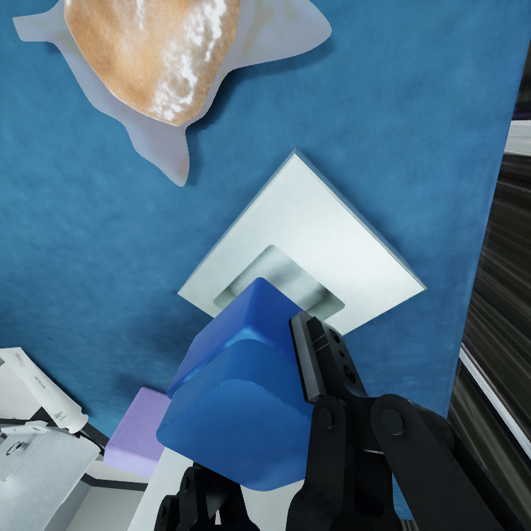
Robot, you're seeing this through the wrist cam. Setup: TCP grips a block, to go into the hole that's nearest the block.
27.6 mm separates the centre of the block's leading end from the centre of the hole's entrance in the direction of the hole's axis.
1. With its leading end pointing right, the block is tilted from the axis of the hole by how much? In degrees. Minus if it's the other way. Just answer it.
-1
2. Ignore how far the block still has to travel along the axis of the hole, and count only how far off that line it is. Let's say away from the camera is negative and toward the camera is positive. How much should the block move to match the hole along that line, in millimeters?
+5.5 mm
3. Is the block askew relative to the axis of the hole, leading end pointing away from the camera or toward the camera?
away
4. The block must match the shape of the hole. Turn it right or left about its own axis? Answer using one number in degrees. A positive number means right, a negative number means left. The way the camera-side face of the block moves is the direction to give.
0
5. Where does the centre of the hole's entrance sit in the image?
(276, 304)
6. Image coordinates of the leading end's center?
(265, 340)
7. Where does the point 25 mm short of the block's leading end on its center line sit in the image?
(260, 378)
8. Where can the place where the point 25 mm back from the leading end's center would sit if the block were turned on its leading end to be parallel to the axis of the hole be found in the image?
(259, 380)
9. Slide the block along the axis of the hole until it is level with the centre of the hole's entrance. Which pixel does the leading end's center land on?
(270, 309)
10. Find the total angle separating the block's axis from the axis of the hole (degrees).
5 degrees
